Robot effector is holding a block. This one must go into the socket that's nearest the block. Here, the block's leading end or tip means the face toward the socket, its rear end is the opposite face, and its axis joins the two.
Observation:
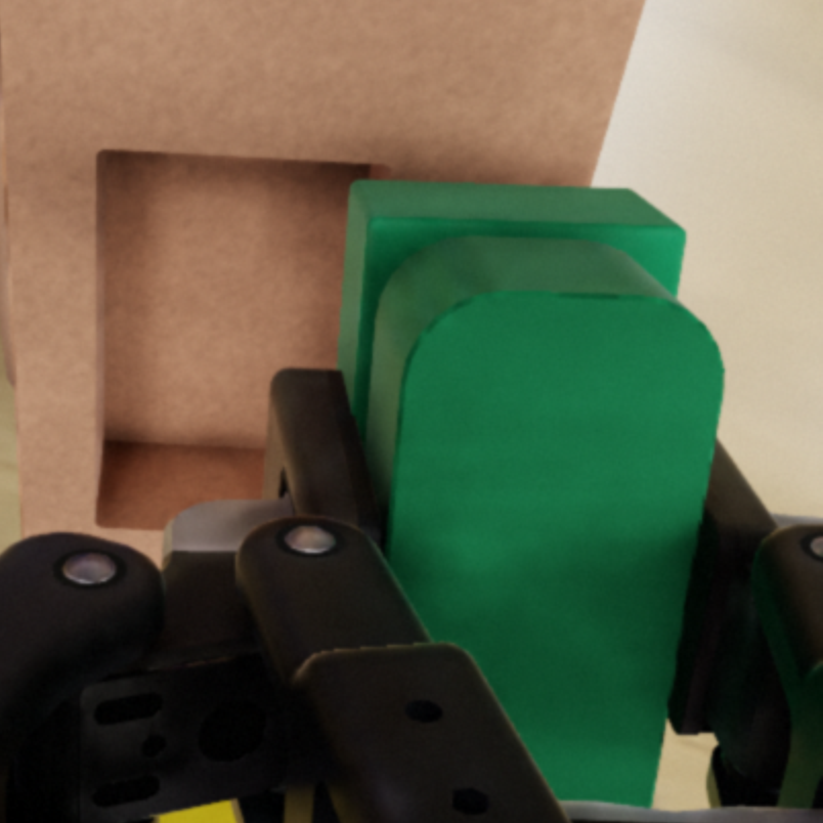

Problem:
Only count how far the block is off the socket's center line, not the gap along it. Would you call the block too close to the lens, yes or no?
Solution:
Yes
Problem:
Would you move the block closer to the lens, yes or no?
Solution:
No
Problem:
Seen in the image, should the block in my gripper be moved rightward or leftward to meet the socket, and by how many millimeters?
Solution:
Leftward, 28.1 mm
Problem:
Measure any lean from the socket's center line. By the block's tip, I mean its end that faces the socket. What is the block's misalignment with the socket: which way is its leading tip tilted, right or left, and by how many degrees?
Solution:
Left, 4 degrees
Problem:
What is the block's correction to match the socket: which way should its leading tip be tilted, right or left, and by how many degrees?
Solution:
Right, 4 degrees
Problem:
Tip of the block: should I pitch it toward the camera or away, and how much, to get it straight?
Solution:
Toward, 25°
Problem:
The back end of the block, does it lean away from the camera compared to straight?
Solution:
No
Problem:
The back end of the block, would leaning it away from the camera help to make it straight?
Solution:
Yes
